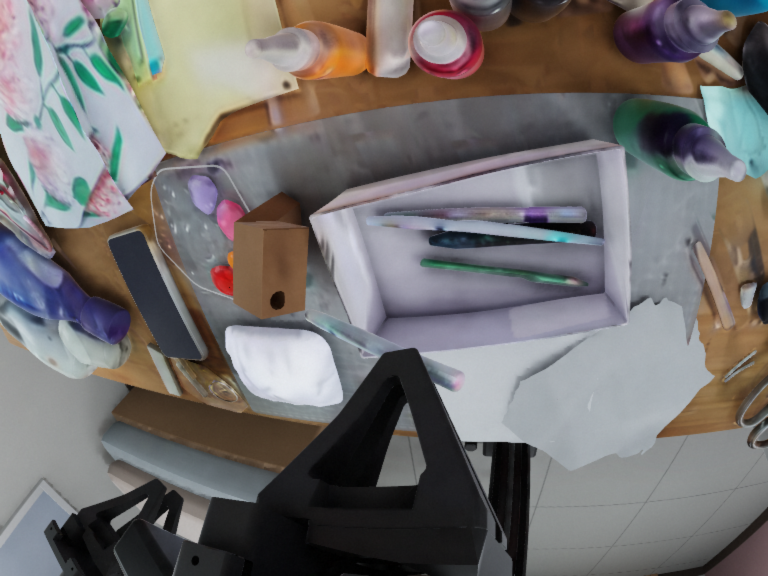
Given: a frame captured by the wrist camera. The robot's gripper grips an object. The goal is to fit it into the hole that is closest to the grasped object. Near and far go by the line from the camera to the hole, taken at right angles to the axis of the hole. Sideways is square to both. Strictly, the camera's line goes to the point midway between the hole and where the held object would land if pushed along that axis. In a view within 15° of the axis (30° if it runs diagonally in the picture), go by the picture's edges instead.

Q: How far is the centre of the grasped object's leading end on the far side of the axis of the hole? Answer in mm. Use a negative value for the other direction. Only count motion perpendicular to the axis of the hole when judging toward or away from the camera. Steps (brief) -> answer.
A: Leading end at x=308, y=313, hole at x=278, y=300
Gap along the axis ≈ 24.7 mm
Pushed straight in, it lands at x=282, y=301
Its miss has a component of 4.2 px away from the camera
Scale that way ≈ 1.35 px/mm
Offset = 4.2 / 1.35 = 3.1 mm
Answer: 3.1

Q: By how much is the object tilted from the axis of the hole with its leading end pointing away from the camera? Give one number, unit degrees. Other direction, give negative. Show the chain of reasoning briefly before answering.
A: If it were straight, the object would be seen about 43° from end-on
It's seen about 37° from end-on
Its rear end leans 43 - 37 = 6° toward the camera, so its leading end points away from the camera
Answer: 6
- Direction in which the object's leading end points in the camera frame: [-0.69, -0.21, 0.69]
